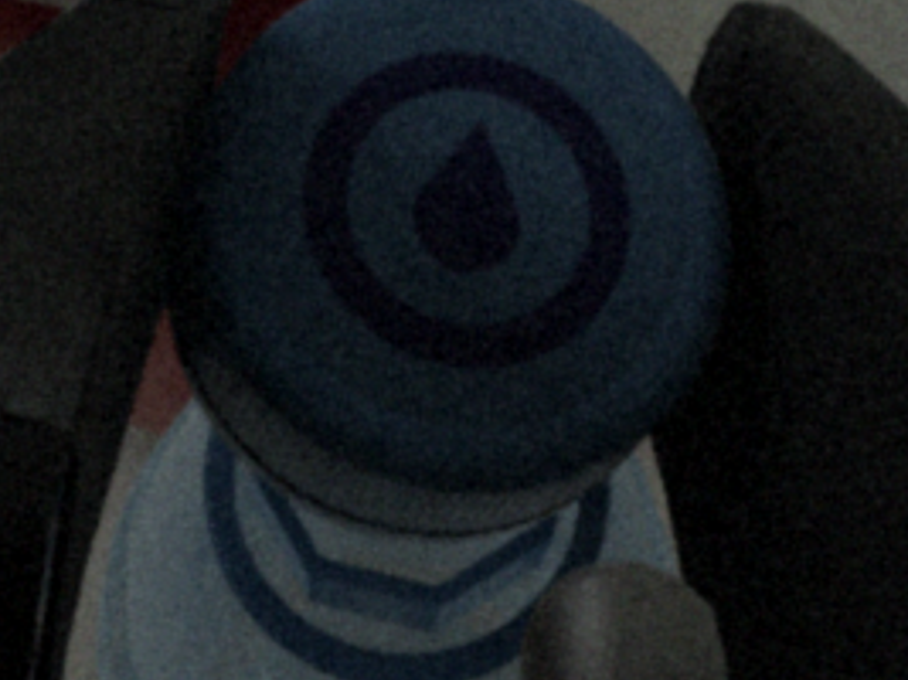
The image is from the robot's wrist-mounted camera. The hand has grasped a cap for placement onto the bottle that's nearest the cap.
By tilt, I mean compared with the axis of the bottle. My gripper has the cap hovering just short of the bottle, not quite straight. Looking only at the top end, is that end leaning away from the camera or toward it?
Toward the camera.

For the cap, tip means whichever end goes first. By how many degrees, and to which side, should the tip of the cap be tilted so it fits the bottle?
8.0° to the right

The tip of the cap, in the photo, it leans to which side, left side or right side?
left
